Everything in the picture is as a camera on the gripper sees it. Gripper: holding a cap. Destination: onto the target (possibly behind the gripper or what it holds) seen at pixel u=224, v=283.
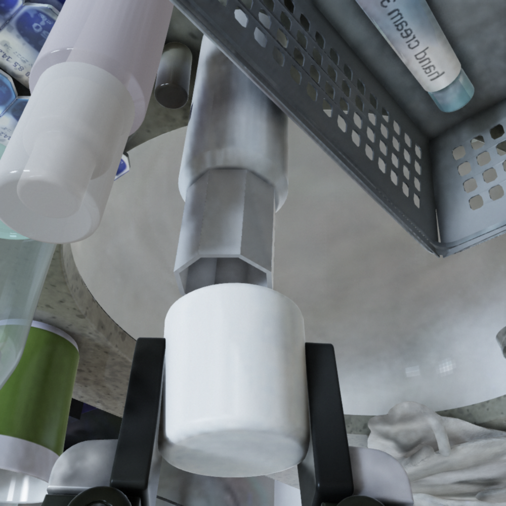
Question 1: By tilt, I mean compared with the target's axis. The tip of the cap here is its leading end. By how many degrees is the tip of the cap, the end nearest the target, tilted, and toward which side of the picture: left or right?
4° to the left

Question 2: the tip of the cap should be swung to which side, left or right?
right

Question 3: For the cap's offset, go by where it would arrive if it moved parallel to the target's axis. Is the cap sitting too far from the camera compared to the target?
No

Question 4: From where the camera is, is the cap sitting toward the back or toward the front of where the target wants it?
front

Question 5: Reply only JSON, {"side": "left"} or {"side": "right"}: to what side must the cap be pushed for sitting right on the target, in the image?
{"side": "left"}

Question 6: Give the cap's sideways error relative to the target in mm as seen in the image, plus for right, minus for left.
+4 mm

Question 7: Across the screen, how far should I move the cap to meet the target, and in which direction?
4 mm to the left
